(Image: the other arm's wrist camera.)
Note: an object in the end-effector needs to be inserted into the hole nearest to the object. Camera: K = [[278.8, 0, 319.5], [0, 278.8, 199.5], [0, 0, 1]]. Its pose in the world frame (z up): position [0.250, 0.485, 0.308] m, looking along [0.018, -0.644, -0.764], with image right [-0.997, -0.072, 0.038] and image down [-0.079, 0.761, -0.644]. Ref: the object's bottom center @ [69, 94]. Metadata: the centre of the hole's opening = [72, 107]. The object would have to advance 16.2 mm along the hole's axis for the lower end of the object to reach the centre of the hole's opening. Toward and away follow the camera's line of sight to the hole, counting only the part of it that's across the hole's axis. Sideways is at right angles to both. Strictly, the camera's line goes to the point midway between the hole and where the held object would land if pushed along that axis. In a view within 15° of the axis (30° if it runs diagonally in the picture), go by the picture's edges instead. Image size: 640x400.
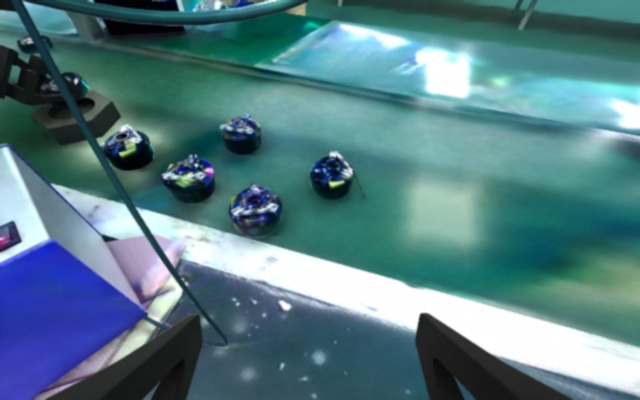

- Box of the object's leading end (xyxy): [48, 81, 89, 107]
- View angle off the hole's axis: 65°
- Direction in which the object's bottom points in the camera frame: [0.05, 0.50, 0.87]
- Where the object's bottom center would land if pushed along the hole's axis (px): [75, 102]

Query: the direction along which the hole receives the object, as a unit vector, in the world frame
[0.00, 0.00, -1.00]

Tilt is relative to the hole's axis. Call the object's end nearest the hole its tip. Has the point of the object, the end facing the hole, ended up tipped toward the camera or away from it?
Away from it

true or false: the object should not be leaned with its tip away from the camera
true

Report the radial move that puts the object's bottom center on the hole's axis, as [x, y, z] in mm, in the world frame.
[-4.9, 15.9, 0.0]

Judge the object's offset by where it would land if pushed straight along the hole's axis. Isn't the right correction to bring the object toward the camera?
Yes

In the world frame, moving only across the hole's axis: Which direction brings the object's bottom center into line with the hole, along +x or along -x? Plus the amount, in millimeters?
4.9 mm -x

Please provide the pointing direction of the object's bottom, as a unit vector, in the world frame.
[-0.07, -0.18, -0.98]

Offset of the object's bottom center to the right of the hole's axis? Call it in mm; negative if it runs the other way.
8.5
